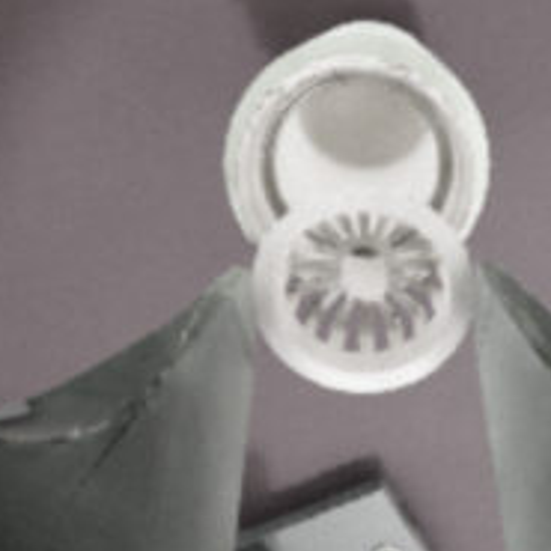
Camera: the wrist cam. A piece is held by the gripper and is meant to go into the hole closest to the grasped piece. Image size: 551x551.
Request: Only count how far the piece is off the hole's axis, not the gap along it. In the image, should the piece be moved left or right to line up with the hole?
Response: Left
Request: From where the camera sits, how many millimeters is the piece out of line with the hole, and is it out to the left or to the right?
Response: 4 mm, to the right
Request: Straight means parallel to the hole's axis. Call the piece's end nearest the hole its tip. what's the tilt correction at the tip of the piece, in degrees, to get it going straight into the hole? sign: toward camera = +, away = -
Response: -4°
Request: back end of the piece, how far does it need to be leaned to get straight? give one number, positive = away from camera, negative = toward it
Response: -4°
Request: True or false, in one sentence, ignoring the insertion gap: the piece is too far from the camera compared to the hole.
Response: True, it is too far from the camera.
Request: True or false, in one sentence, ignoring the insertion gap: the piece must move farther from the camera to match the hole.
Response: False, it must not move farther from the camera.
